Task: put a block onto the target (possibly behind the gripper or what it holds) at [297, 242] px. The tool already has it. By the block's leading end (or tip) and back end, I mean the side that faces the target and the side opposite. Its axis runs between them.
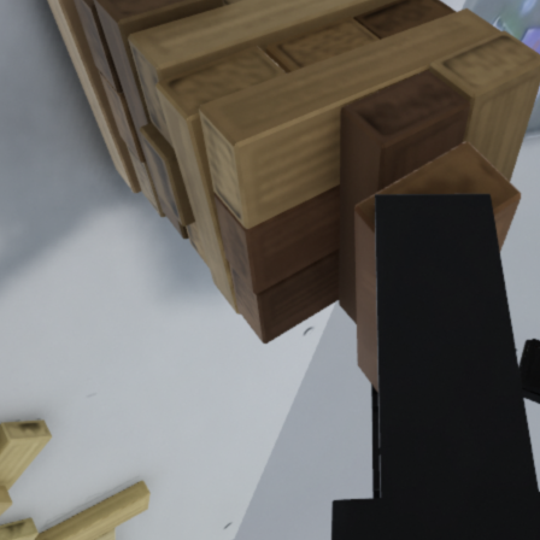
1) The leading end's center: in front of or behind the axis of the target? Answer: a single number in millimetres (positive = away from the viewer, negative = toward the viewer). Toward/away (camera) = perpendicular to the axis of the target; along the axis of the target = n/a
-2.6
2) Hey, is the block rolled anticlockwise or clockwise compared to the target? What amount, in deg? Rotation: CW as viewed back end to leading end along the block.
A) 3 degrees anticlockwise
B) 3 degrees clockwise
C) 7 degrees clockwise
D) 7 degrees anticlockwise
D
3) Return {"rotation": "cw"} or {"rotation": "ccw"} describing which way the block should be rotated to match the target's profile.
{"rotation": "cw"}
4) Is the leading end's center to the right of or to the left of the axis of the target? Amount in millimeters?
11.2 mm right
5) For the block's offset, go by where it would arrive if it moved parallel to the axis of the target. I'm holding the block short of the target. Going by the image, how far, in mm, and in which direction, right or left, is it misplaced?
11.2 mm, right
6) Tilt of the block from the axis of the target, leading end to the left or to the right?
Right
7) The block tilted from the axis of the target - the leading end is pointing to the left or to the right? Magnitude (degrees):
4 degrees right
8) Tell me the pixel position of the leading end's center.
(400, 273)
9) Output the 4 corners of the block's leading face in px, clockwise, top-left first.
(351, 204), (467, 137), (428, 312), (355, 363)
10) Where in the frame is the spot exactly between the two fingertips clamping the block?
(414, 317)
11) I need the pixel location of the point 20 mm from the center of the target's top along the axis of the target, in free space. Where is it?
(353, 306)
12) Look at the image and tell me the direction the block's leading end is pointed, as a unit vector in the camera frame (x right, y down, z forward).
[-0.61, -0.69, 0.39]
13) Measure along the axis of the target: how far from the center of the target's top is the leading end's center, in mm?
23.0 mm
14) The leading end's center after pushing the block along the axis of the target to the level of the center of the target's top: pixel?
(331, 202)
